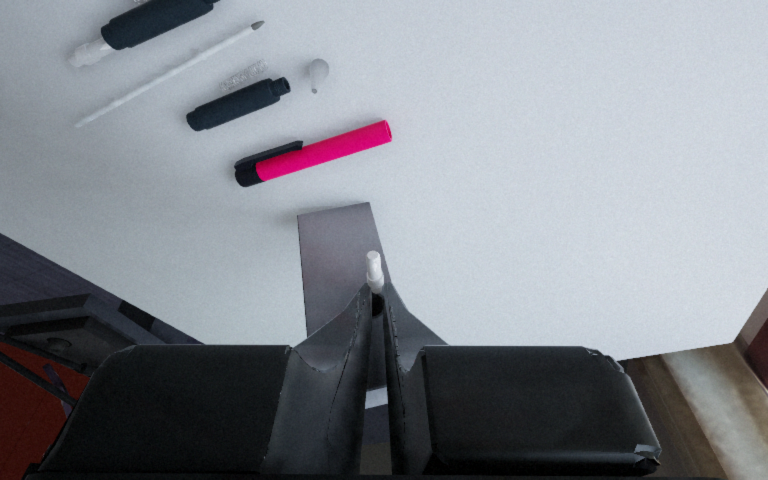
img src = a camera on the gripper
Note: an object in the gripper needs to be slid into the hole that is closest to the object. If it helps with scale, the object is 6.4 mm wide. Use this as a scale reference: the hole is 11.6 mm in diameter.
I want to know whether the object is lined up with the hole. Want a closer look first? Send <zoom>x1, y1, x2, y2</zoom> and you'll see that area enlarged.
<zoom>330, 240, 440, 350</zoom>
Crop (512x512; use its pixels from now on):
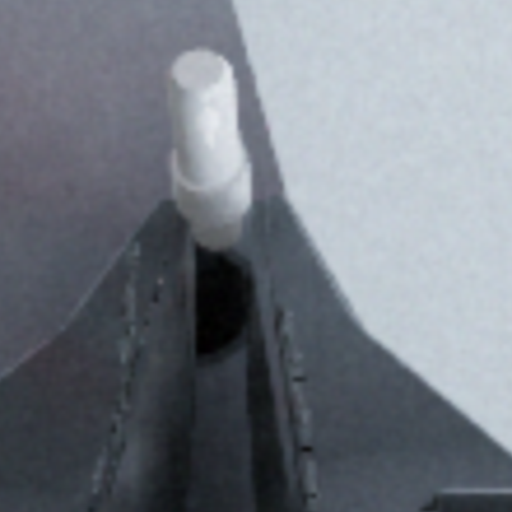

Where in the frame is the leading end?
(216, 228)

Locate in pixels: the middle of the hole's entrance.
(191, 302)

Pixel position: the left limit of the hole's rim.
(129, 311)

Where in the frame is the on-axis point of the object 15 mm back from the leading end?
(204, 124)

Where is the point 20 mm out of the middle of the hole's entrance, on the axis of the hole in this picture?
(172, 179)

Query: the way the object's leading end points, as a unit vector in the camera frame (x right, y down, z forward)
[0.05, 0.65, 0.76]

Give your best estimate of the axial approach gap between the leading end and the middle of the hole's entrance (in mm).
15.7

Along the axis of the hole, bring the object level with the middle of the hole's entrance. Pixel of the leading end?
(228, 322)

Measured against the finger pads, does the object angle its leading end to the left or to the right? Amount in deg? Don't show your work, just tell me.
2 degrees right

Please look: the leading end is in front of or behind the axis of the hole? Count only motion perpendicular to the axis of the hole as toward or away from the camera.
In front

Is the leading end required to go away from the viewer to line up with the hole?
Yes

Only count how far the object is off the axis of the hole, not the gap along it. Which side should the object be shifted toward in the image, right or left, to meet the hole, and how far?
Left, 3.2 mm
